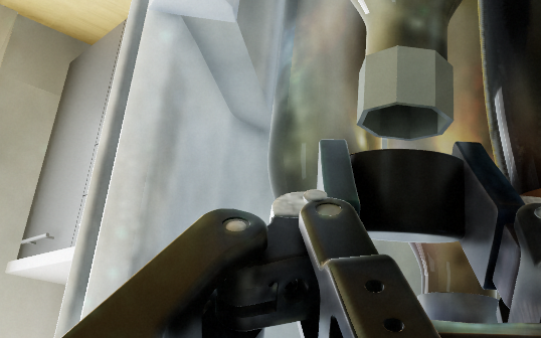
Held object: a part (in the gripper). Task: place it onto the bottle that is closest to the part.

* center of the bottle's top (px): [403, 123]
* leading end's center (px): [403, 160]
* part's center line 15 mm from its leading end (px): [402, 218]
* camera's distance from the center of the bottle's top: 17.0 cm
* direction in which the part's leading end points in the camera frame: [0.07, -0.97, 0.24]
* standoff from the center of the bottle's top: 10 mm
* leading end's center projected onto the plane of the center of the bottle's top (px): [404, 123]
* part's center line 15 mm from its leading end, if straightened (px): [403, 216]
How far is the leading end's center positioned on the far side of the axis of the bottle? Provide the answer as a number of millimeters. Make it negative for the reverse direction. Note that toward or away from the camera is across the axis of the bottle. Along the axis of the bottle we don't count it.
0
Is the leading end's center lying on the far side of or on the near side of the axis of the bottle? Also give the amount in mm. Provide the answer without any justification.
0 mm
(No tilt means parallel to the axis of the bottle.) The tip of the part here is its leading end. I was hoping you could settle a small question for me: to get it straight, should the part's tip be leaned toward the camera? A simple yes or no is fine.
No
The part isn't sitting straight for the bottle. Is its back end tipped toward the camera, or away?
Away
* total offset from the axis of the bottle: 0 mm
